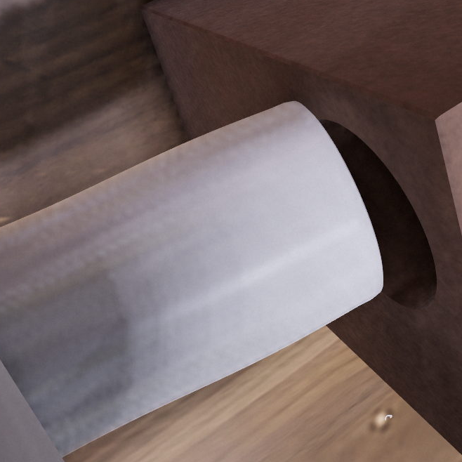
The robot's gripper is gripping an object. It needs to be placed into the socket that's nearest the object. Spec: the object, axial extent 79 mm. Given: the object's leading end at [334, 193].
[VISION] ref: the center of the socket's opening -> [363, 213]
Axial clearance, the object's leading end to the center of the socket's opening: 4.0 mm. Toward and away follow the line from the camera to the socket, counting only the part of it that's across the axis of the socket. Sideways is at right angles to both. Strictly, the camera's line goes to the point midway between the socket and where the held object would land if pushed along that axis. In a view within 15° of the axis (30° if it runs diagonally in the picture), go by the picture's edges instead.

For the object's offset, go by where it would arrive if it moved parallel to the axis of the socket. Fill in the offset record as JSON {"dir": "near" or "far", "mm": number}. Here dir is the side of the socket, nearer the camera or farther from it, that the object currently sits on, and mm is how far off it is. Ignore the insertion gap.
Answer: {"dir": "near", "mm": 4}

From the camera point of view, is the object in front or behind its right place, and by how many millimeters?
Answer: In front, 4 mm

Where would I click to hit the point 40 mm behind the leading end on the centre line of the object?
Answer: [76, 315]

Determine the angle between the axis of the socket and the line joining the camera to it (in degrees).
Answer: 66.5 degrees

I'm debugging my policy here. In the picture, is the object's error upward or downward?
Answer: Upward

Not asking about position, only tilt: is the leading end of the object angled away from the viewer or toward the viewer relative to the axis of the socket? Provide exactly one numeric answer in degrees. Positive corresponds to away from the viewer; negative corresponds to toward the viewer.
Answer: -9.1

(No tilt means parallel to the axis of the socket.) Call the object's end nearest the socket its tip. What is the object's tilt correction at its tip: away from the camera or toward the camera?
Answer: The tip needs 9.1° away from the camera.

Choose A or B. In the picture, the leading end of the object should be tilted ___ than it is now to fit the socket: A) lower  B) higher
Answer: B

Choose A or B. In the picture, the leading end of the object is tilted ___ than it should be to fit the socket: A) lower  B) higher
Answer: A

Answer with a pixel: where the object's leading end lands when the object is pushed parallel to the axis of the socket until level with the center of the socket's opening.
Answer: [355, 180]

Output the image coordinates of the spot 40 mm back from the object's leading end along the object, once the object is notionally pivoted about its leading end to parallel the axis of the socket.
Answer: [85, 352]
